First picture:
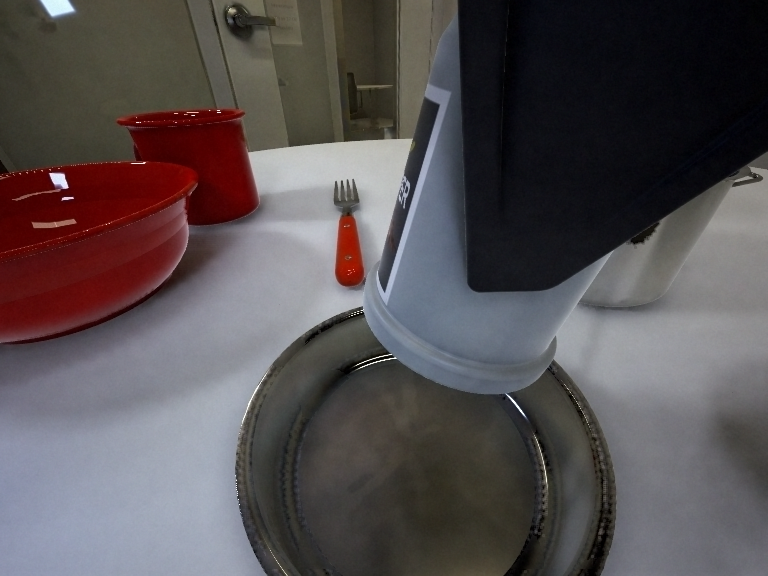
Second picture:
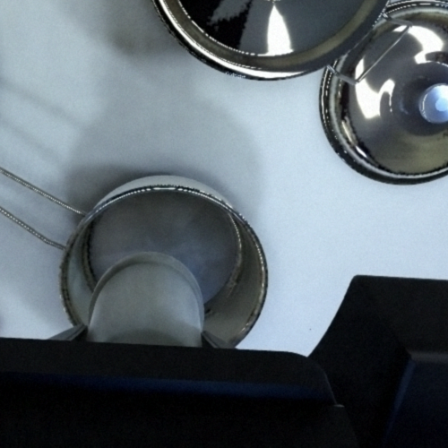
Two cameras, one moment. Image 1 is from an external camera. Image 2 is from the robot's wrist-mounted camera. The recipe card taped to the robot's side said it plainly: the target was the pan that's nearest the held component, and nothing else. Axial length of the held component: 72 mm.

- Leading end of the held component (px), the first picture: (452, 316)
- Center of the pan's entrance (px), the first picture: (416, 402)
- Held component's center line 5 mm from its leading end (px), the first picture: (458, 302)
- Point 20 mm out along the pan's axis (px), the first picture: (419, 354)
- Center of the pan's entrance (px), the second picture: (163, 283)
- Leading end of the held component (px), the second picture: (146, 309)
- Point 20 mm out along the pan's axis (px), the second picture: (163, 313)
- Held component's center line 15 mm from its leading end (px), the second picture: (145, 329)
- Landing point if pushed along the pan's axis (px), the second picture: (149, 268)
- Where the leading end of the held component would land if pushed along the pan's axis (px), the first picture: (442, 385)
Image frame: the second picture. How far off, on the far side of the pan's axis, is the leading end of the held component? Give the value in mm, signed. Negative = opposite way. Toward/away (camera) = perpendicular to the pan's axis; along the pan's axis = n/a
-7.6
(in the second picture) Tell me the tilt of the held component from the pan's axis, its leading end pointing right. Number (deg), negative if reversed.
-1
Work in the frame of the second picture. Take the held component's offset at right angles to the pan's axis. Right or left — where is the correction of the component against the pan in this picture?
Right
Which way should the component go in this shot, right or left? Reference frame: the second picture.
It should go right.
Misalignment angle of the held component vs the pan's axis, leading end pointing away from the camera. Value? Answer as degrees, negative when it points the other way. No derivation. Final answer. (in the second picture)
13
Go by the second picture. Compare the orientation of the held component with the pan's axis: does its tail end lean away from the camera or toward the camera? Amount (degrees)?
13° toward
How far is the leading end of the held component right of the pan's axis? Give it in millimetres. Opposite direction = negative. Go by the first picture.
7.3
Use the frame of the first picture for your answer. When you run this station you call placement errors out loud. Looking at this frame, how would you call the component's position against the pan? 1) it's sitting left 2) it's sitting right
2
